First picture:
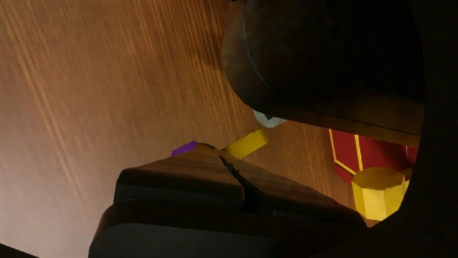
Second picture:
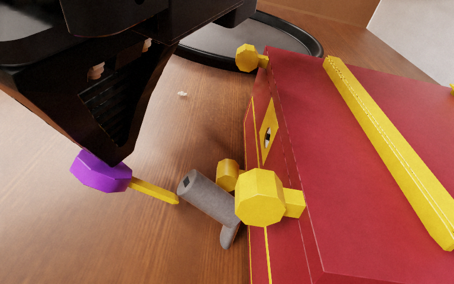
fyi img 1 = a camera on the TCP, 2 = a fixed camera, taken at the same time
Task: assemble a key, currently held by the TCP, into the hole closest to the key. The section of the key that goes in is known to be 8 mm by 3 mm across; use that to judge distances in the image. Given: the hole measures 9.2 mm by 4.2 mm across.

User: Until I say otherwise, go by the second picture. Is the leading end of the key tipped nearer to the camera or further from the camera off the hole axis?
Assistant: Nearer

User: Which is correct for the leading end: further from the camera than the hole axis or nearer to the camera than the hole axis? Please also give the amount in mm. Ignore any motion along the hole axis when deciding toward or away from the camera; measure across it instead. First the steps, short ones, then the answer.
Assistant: The second picture: leading end at (178, 200), hole at (186, 181)
The first picture: leading end at (265, 134), hole at (265, 110)
Let g be the gap along the axis, d the offset away from the second picture's camera, and s the offset downward in the second picture
s ≈ 10.7 mm
In the second picture it looks -2.1 mm out along the axis: 0.93 g + 0.36 d - 0.01 s = -2.1
In the first picture it looks 10.5 mm across the axis (down is positive): -0.91 d + 0.41 s = 10.5
Solving: g = 0.5 mm, d = -6.7 mm
Answer: 6.7 mm nearer

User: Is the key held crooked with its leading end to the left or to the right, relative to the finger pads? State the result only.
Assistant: Right

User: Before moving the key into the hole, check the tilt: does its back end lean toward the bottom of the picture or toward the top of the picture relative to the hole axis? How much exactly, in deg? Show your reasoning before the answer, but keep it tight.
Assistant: Leading end at (178, 200)
50 mm back along its center line: (82, 162)
If it were straight, that would be at (93, 146)
The difference has a component of 20.0 px toward the bottom of the picture
At about 2.26 px/mm, that's 20.0 / 2.26 = 8.8 mm
Its back end leans asin(8.8 / 50) = 10° that way, so its leading end points toward the top of the picture
Answer: 10° down
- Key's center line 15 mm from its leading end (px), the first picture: (241, 148)
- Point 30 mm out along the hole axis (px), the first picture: (218, 133)
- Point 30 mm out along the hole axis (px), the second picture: (141, 151)
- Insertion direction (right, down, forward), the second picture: [0.72, 0.58, 0.38]
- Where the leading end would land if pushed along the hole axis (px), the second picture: (178, 200)
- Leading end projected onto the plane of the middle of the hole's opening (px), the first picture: (265, 134)

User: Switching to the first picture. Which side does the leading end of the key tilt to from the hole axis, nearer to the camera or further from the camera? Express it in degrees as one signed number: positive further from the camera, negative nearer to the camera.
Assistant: -11

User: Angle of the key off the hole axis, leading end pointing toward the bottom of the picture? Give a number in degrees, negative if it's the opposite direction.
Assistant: -1

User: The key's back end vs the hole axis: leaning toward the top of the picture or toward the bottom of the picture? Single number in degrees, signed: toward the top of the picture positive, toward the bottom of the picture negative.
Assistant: -1
